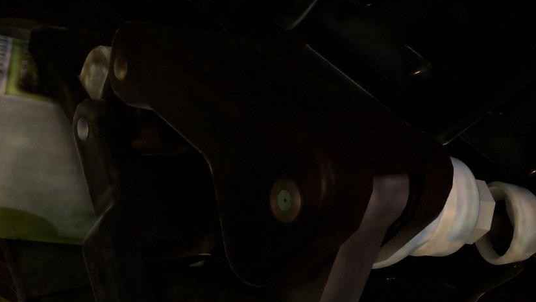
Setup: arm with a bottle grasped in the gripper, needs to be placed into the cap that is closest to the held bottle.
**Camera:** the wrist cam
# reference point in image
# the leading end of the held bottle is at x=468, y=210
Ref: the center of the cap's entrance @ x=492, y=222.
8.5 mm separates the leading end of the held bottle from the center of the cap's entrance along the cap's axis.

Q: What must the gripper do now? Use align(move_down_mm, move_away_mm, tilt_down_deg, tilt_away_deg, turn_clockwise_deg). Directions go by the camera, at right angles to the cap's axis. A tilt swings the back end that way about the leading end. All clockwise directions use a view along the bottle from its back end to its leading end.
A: align(4.4, -2.7, 5, 15, 0)
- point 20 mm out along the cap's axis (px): x=444, y=221
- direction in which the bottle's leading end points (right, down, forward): [0.89, 0.14, 0.43]
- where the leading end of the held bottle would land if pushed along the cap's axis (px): x=489, y=211
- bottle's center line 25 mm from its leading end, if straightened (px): x=407, y=208
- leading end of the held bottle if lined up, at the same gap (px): x=472, y=221
